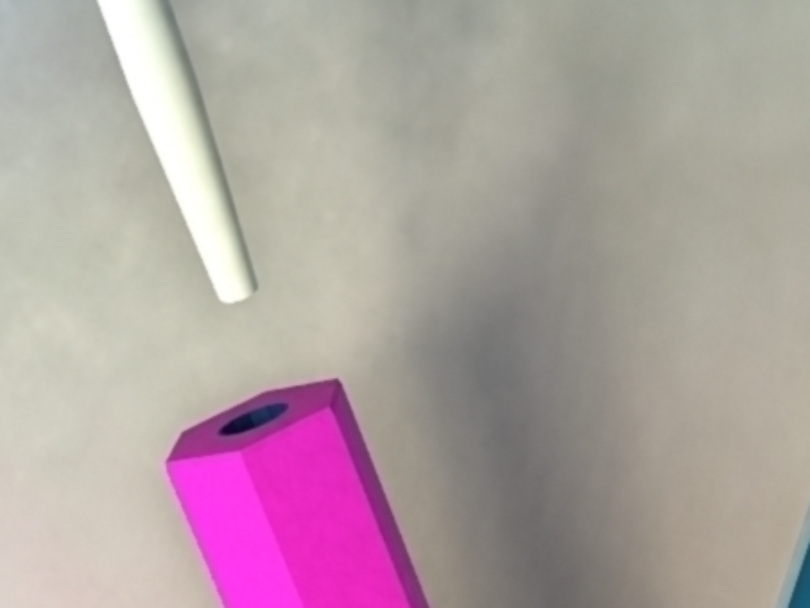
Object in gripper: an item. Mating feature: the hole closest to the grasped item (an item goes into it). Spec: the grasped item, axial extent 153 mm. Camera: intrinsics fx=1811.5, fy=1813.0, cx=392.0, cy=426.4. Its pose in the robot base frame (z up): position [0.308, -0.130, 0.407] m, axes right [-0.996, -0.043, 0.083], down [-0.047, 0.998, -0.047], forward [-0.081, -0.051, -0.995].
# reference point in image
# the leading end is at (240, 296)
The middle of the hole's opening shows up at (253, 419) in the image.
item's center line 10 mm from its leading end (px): (199, 183)

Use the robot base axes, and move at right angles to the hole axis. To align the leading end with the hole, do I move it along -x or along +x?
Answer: +x
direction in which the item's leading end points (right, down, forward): [0.27, 0.82, 0.50]

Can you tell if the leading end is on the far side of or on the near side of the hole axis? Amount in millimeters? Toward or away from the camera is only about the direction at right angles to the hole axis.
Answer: 2.2 mm to the far side

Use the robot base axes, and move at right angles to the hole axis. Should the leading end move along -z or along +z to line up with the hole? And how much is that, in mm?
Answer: 2.0 mm +z

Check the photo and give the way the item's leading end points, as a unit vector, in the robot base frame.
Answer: [-0.35, 0.78, -0.52]
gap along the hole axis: 9.1 mm
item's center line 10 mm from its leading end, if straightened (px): (192, 177)

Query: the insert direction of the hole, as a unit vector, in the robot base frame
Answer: [-0.41, 0.87, -0.28]

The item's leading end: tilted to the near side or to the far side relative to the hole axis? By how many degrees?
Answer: 15 degrees to the far side

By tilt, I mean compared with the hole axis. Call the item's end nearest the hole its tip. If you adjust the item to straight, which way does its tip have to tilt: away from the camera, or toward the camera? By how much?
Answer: Toward the camera, 15 degrees
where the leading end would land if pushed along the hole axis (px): (282, 400)
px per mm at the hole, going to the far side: 3.0
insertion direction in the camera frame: [0.35, 0.90, 0.26]

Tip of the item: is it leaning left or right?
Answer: Left.

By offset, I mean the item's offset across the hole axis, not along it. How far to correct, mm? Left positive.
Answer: 2.7 mm

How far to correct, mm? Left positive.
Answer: 2.7 mm
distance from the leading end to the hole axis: 3.5 mm
